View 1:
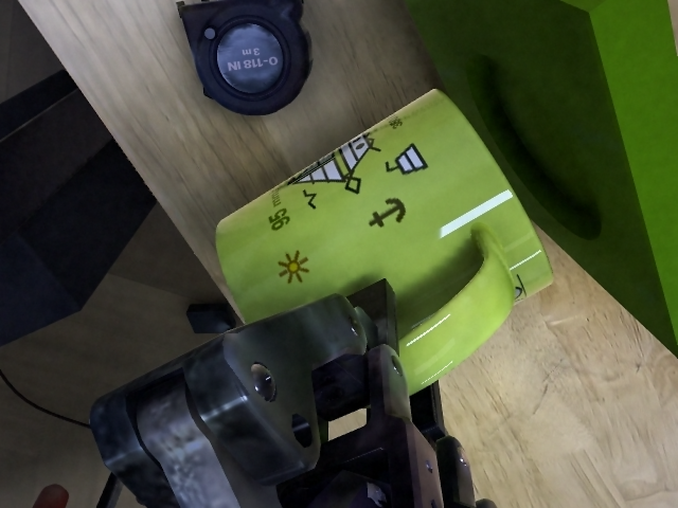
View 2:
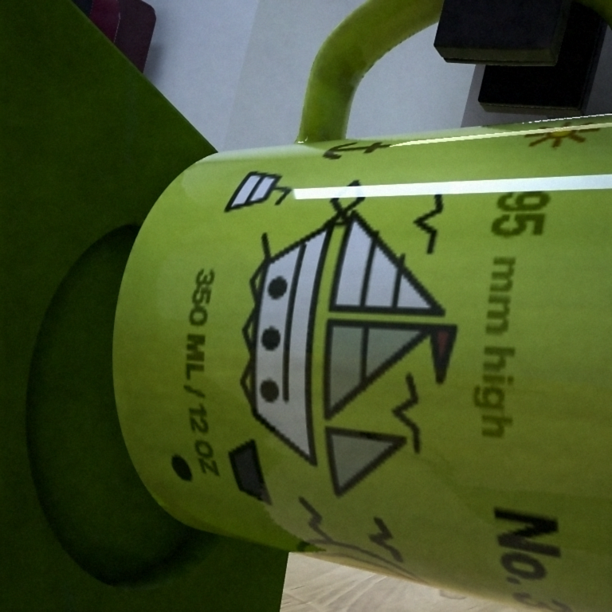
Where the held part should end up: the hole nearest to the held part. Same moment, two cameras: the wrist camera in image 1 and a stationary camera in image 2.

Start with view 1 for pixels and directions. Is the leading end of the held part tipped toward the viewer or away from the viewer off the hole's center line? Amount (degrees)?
toward, 4°
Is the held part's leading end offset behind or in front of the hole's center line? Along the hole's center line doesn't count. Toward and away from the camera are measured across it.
in front
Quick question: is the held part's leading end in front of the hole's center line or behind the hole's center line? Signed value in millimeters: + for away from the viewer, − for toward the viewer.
-13.3
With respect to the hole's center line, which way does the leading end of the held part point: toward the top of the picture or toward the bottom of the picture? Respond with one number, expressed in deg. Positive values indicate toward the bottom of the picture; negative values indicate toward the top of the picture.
3
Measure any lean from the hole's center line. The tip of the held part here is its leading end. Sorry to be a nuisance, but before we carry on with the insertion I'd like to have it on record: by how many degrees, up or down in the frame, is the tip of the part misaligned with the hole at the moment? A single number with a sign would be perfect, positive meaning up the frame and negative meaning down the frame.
-3°
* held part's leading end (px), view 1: (492, 185)
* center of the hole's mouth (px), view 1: (529, 149)
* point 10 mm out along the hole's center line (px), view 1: (507, 163)
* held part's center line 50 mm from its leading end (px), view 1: (377, 253)
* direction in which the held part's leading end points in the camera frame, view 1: [0.85, -0.51, -0.14]
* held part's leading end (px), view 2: (244, 339)
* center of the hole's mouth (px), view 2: (170, 399)
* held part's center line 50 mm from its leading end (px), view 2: (458, 354)
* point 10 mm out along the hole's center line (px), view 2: (204, 400)
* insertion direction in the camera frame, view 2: [-0.88, 0.04, 0.48]
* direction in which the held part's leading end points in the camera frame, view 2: [-0.86, -0.03, 0.50]
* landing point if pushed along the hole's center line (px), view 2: (167, 341)
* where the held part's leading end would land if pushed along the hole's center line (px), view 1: (542, 152)
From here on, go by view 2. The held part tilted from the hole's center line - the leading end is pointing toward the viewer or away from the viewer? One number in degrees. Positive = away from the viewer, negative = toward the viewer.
1
